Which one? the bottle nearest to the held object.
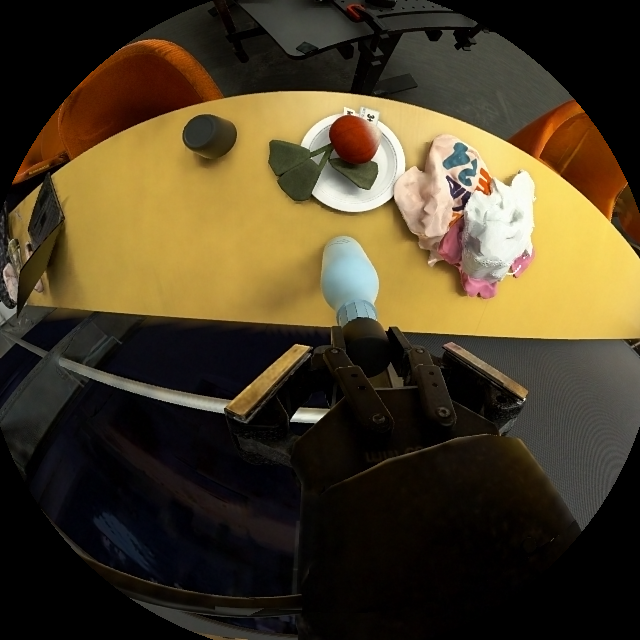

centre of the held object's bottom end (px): (361, 338)
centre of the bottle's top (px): (360, 334)
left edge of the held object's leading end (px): (338, 344)
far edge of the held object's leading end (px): (366, 357)
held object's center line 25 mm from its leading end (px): (367, 357)
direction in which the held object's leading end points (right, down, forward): [0.01, -0.45, 0.89]
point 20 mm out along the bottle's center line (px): (364, 350)
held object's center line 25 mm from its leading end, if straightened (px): (366, 359)
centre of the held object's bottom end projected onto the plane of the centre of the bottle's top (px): (361, 336)
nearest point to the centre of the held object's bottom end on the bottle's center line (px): (361, 337)

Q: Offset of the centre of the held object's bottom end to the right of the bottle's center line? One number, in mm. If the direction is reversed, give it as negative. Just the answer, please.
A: 0

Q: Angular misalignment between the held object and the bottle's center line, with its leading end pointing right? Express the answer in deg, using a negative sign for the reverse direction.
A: -2

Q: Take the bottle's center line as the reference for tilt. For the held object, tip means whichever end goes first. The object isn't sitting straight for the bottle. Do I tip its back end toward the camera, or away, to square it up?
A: Away

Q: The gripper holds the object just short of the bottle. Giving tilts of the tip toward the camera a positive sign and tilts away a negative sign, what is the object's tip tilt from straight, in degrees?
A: -4°
